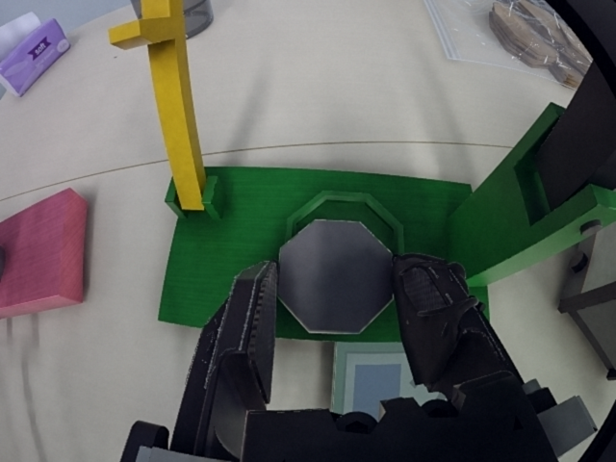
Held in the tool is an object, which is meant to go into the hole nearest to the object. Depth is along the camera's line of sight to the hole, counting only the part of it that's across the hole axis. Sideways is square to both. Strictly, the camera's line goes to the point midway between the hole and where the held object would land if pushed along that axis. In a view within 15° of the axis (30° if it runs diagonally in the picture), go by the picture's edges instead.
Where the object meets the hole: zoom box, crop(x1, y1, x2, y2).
crop(170, 140, 460, 430)
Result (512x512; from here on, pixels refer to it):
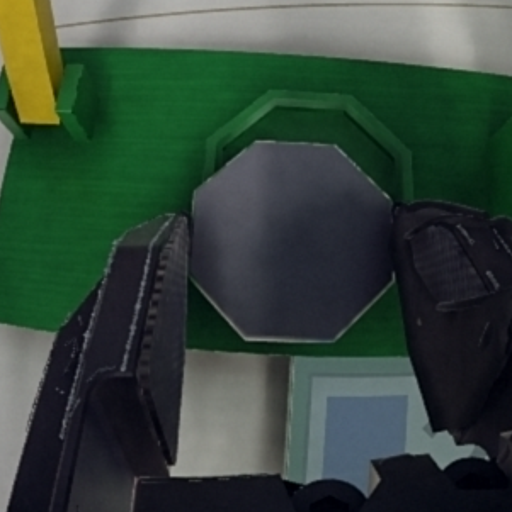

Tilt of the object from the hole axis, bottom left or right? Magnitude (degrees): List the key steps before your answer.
Bottom at (289, 247)
10 mm back along its center line: (293, 237)
If it were straight, that would be at (293, 237)
The difference has a component of 0.2 px left
At about 4.65 px/mm, that's 0.2 / 4.65 = 0.0 mm
Its back end leans asin(0.0 / 10) = 0° that way
So: 0°

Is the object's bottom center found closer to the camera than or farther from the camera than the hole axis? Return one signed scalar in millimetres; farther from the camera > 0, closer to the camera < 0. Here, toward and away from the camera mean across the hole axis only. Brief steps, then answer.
Bottom at (289, 247), hole at (309, 185)
Gap along the axis ≈ 2.5 mm
Pushed straight in, it lands at (288, 250)
Its miss has a component of 68.2 px closer to the camera
Scale that way ≈ 3.92 px/mm
Offset = 68.2 / 3.92 = 17.4 mm
So: -17.4
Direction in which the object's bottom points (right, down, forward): [0.00, 0.38, 0.93]
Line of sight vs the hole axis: 21°
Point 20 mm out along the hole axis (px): (321, 153)
